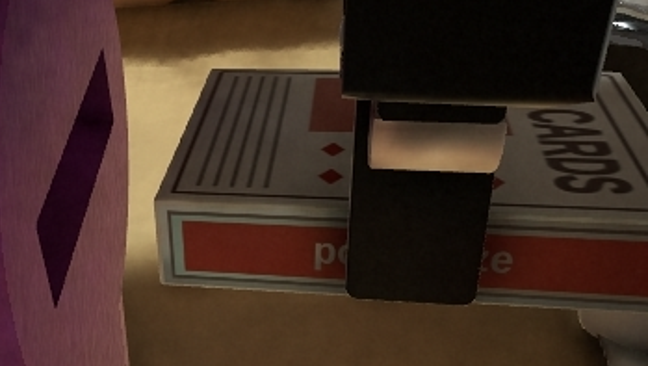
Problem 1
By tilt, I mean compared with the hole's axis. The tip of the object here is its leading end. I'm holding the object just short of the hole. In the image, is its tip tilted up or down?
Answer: Up

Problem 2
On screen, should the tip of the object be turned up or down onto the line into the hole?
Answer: down

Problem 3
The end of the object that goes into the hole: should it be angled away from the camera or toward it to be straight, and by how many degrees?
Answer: Toward the camera, 3.6°
